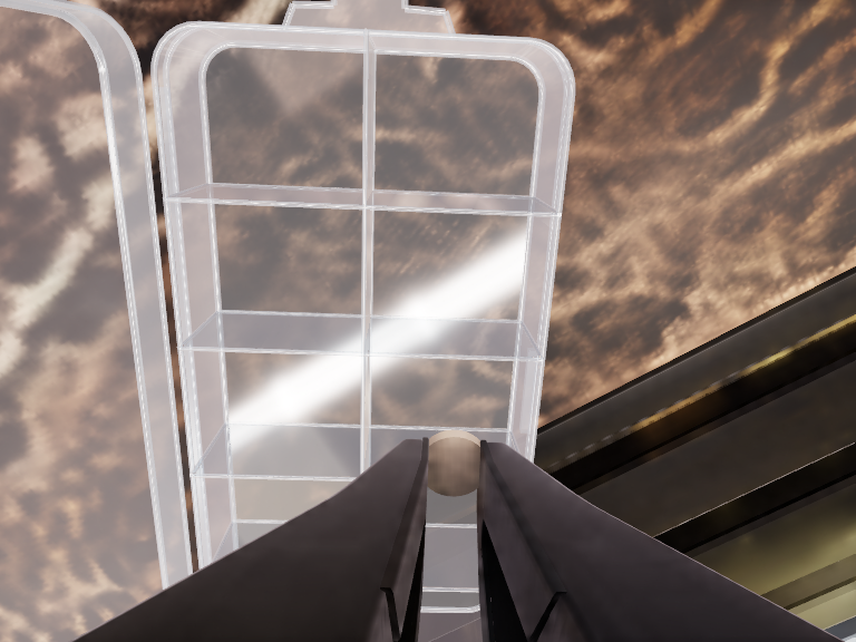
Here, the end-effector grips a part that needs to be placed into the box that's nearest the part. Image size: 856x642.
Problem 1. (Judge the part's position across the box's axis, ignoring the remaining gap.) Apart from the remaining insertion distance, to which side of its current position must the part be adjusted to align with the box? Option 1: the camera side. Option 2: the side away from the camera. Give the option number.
1
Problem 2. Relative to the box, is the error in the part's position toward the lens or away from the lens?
Away from the lens
